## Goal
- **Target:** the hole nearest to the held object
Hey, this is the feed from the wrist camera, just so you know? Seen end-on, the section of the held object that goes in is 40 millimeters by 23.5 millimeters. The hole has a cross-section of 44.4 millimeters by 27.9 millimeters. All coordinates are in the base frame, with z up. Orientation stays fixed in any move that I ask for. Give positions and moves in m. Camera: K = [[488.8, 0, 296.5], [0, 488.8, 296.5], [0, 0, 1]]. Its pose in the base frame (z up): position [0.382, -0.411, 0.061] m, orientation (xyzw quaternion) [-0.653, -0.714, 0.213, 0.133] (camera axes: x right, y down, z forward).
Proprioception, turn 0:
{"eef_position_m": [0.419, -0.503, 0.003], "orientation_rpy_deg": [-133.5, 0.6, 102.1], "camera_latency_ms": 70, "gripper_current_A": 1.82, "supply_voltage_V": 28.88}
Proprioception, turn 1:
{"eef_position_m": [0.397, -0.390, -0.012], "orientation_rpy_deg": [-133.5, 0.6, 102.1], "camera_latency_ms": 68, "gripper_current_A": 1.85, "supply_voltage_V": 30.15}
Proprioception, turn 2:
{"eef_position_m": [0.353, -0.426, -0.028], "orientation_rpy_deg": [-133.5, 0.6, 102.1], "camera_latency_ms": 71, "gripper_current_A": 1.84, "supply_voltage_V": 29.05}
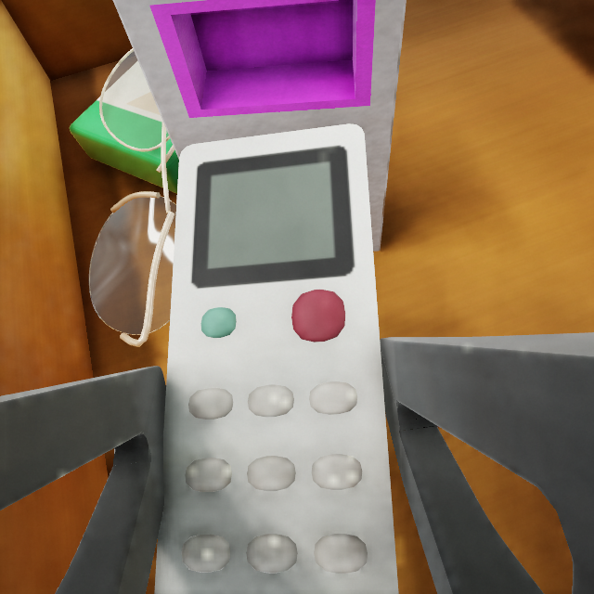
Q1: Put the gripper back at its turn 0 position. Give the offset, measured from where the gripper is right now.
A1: [0.066, -0.077, 0.031]

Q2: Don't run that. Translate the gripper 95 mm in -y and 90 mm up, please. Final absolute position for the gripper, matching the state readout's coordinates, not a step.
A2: [0.353, -0.521, 0.062]

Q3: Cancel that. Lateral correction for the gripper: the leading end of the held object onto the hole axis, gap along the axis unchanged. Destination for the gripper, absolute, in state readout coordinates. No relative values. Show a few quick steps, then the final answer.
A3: Now at [0.353, -0.426, -0.028]
Move by [0.000, -0.003, 0.004]
x: 0.353 + 0.000 = 0.353
y: -0.426 - 0.003 = -0.429
z: -0.028 + 0.004 = -0.024
Final answer: [0.353, -0.429, -0.024]
